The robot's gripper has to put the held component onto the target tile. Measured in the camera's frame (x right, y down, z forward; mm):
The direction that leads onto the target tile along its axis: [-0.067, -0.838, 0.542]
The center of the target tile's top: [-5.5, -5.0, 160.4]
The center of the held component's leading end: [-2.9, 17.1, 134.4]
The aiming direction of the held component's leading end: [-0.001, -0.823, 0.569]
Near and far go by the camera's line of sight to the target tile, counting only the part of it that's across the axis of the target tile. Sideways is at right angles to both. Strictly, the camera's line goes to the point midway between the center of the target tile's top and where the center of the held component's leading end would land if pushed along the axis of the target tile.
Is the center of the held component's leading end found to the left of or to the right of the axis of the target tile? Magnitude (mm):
Right, 0.5 mm

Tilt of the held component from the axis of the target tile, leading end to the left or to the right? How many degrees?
Right, 3.8°

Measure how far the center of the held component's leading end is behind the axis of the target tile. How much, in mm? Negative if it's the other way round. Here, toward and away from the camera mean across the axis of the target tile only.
-9.9

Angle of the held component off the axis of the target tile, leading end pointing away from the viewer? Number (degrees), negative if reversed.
1.8
